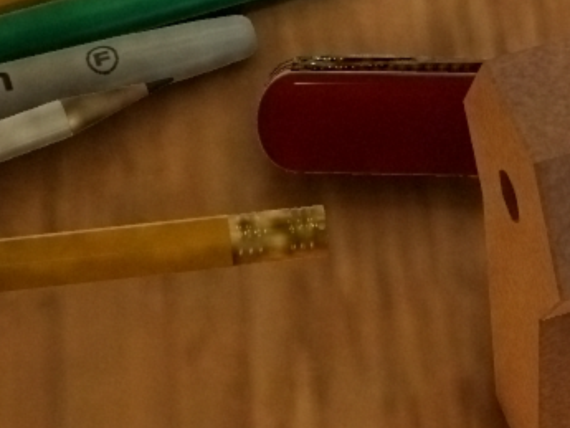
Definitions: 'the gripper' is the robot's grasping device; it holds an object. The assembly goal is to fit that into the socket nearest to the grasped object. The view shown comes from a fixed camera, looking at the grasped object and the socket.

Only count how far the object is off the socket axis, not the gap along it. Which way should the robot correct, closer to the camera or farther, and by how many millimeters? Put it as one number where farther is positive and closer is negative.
+3.6 mm

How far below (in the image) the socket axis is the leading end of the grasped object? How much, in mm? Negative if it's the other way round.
-2.6

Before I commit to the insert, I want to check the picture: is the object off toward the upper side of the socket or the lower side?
It's off toward the upper side in the picture.

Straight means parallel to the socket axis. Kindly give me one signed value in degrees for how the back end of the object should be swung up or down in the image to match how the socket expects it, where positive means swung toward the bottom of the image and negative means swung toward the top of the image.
+10°

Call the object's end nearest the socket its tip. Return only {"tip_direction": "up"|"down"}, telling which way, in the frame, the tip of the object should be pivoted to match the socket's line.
{"tip_direction": "up"}

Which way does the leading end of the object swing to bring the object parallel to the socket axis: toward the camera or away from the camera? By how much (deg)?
away, 3°

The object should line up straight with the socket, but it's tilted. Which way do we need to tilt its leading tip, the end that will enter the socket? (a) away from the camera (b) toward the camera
a

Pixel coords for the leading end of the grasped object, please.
[325, 230]

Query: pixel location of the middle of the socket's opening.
[509, 196]

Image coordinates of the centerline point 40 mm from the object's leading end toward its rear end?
[38, 261]

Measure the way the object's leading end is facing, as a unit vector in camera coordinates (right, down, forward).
[0.99, -0.11, 0.13]

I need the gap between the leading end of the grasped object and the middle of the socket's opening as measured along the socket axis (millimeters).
27.7 mm

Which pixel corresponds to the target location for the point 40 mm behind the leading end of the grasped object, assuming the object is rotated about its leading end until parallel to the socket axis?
[47, 310]

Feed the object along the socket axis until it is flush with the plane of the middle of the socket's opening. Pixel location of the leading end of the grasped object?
[509, 177]

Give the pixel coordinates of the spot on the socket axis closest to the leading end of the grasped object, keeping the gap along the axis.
[327, 248]
